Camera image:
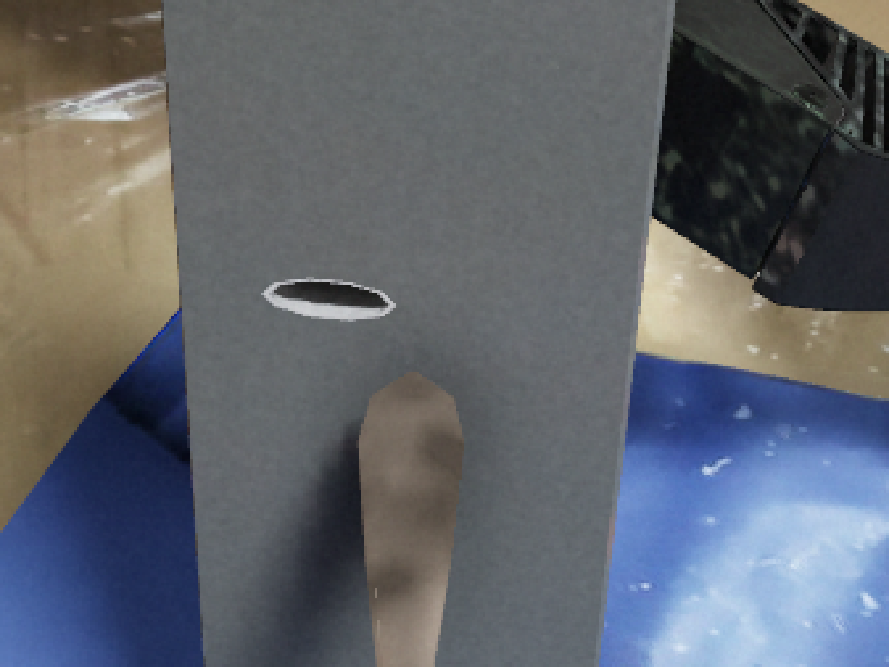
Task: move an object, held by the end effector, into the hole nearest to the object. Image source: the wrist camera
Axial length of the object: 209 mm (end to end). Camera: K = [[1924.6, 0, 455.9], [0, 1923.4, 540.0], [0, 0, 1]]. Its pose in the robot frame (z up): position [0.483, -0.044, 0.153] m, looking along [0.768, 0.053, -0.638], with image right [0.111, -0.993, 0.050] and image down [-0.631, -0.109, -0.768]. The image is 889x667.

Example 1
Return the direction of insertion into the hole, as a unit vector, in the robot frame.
[1.00, 0.00, 0.00]
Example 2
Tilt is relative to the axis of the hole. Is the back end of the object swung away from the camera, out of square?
Yes
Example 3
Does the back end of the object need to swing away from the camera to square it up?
No
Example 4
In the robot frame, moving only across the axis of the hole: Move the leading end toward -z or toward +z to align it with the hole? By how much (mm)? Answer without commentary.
5.4 mm +z
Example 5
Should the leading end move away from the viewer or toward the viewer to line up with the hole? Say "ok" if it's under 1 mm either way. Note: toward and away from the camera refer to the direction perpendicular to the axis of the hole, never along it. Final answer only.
Toward
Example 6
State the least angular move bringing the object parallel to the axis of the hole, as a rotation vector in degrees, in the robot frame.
[0, 8, -7]
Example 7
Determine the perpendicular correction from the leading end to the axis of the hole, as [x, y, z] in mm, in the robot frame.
[0.0, 8.4, 5.4]
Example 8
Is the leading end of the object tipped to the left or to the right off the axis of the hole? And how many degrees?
8 degrees left
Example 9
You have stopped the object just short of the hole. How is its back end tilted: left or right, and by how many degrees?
Right, 8°
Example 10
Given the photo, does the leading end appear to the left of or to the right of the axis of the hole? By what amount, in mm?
9.3 mm right
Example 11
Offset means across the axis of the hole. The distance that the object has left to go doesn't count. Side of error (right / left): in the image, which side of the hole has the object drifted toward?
Right
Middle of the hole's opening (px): (329, 299)
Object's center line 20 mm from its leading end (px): (409, 531)
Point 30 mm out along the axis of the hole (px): (269, 497)
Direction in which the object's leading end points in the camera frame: [0.00, -0.74, 0.68]
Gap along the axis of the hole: 2.9 mm
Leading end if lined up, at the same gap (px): (324, 316)
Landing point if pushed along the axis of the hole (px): (416, 357)
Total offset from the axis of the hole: 10.0 mm
